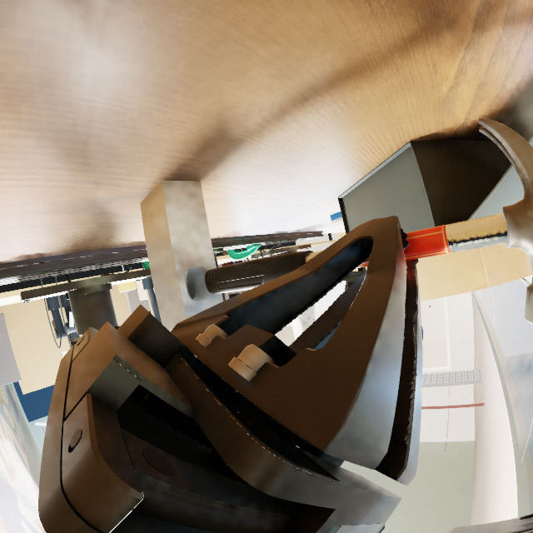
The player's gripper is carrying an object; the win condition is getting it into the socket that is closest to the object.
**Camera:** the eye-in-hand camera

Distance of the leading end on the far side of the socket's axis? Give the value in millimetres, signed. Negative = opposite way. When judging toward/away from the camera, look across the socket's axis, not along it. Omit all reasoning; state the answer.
9
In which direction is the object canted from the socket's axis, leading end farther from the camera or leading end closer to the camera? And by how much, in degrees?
1° closer
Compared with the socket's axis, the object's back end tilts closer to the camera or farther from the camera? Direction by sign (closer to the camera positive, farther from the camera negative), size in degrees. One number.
-1
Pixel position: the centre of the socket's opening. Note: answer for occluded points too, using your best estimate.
(198, 283)
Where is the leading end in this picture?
(210, 281)
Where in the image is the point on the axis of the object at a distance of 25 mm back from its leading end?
(233, 277)
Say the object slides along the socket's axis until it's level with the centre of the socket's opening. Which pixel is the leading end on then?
(210, 281)
